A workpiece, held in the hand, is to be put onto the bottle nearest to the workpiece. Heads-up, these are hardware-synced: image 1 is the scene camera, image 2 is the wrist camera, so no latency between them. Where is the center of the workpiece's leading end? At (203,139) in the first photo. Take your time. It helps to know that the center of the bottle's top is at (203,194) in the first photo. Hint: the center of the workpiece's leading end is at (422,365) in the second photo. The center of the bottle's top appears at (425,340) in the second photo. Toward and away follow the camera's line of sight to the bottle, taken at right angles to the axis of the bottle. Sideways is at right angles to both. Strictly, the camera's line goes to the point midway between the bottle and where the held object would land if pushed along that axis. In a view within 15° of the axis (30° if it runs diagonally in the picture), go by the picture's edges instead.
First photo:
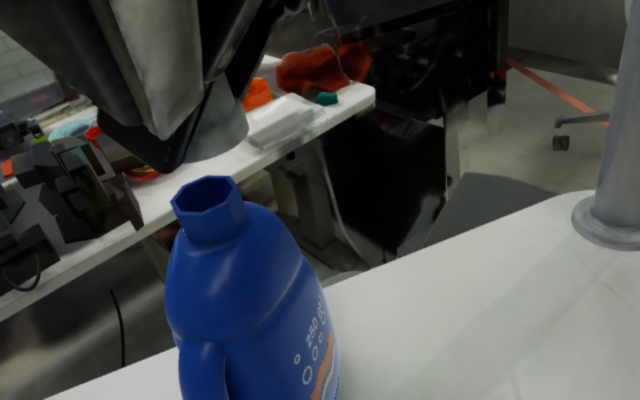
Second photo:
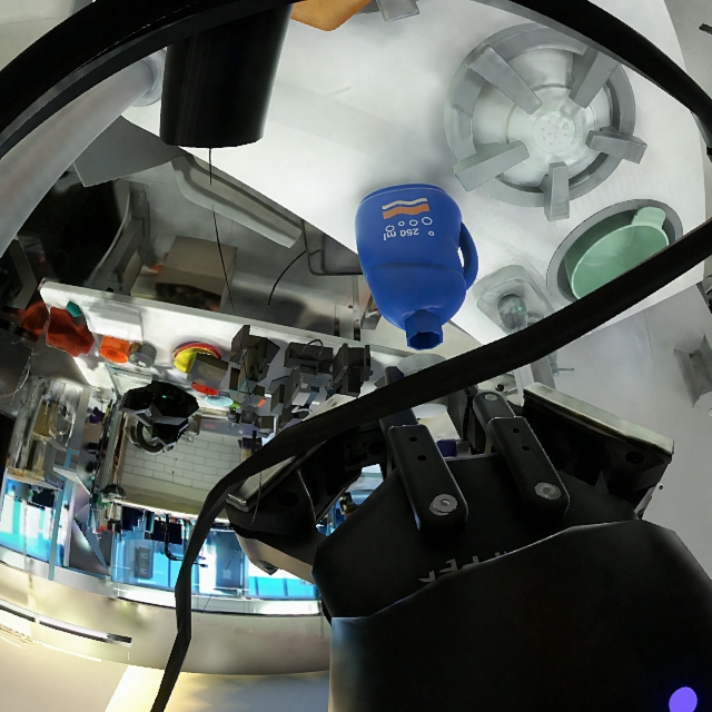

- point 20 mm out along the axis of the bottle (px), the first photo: (179,133)
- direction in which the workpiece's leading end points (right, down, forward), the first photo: [0.18, 0.79, 0.59]
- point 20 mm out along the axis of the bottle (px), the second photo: (429,375)
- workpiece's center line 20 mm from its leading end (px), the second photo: (426,404)
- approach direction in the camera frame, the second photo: [-0.02, -0.87, 0.50]
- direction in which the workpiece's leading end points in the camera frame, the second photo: [-0.02, -0.87, 0.49]
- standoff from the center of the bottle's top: 16.1 mm
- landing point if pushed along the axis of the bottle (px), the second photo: (418,336)
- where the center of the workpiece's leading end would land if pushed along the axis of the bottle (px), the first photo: (221,187)
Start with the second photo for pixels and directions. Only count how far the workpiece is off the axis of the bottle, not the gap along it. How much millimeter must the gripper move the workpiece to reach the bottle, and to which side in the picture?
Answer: 3.0 mm to the right
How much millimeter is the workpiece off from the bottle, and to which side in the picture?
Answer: 3.0 mm to the left
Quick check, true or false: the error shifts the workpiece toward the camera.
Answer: True
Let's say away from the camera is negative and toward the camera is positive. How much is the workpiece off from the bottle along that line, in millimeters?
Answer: +4.3 mm
